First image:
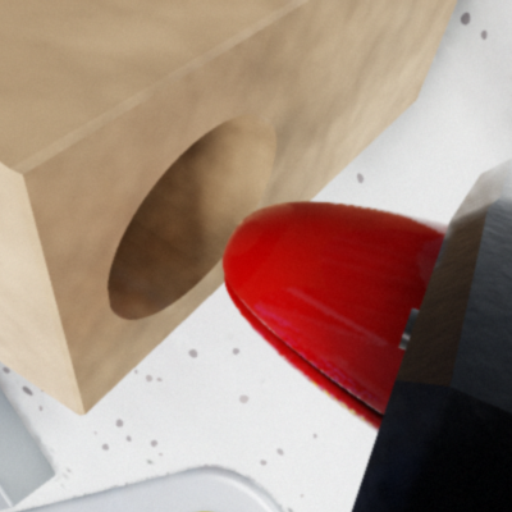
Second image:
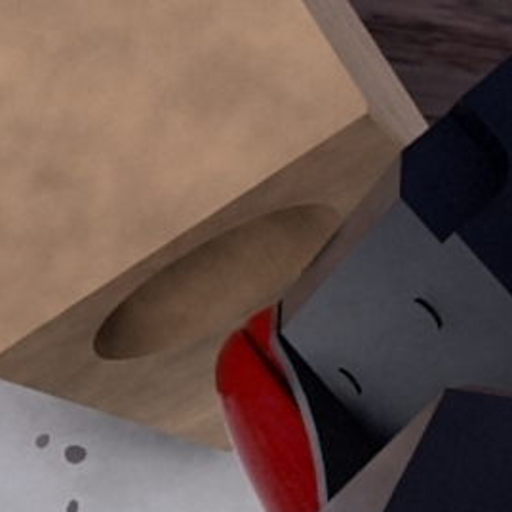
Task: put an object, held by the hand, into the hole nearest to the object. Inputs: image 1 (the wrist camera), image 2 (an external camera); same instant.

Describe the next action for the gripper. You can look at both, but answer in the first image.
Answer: Tilt the object's rear end 9.0° toward the bottom of the picture and 6.2° to the far side, pivoting on its leading end. Then slide it straight in.
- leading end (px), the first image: (237, 243)
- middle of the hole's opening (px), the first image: (201, 220)
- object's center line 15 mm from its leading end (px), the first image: (342, 292)
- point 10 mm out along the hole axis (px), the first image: (266, 264)
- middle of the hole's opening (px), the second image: (216, 284)
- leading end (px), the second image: (244, 324)
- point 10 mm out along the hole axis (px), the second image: (261, 361)
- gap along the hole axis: 5.5 mm
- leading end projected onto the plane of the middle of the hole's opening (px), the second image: (219, 282)
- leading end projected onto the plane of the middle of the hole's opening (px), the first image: (200, 218)
